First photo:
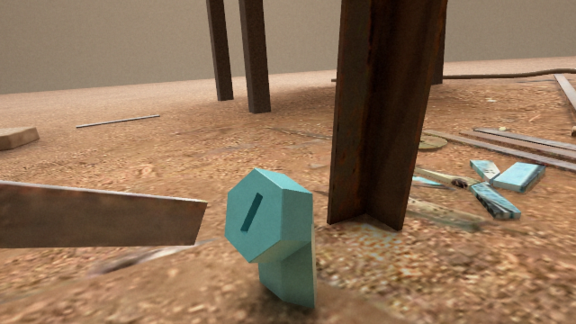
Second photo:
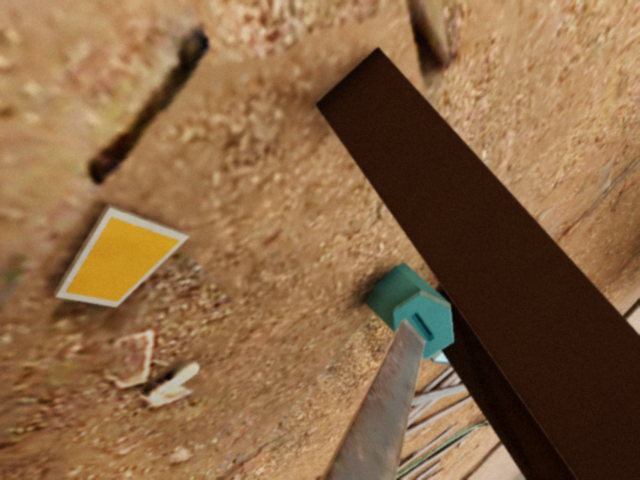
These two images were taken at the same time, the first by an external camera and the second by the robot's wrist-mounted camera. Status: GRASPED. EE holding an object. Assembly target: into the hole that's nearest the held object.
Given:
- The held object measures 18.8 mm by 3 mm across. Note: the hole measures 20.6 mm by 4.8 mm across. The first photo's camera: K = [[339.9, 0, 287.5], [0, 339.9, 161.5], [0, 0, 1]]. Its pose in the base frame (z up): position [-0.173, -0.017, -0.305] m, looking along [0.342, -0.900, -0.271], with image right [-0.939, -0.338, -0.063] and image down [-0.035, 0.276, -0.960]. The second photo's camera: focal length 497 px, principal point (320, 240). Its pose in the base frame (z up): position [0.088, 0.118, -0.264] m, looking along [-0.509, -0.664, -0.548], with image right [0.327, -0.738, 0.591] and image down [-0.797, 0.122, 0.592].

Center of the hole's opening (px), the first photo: (251, 214)
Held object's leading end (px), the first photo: (199, 222)
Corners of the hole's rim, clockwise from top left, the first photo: (257, 191), (263, 196), (245, 236), (239, 230)
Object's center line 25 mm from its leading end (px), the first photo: (138, 220)
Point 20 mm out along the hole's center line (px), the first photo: (216, 210)
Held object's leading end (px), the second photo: (413, 330)
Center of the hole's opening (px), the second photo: (422, 327)
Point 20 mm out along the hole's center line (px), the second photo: (421, 333)
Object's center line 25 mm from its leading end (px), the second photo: (410, 339)
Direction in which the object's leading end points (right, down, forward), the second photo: [0.25, -0.03, 0.97]
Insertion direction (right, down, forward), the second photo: [0.24, -0.04, 0.97]
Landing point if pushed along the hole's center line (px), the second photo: (416, 322)
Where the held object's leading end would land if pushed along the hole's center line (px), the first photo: (249, 225)
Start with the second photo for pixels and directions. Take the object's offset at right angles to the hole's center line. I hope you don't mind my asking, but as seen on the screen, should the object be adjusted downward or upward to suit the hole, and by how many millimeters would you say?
Downward, 3.0 mm
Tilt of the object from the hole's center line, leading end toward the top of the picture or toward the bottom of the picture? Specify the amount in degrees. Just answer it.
1° down
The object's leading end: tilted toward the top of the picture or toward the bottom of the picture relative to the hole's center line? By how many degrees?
1° down
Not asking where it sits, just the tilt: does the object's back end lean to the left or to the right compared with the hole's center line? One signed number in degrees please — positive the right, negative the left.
-1
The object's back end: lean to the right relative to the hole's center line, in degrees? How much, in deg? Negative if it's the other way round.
-1
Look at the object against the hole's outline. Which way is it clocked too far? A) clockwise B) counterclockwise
B
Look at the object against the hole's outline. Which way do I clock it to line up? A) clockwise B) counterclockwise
A
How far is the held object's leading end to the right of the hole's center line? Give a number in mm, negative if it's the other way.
-4.4
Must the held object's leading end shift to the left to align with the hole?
No
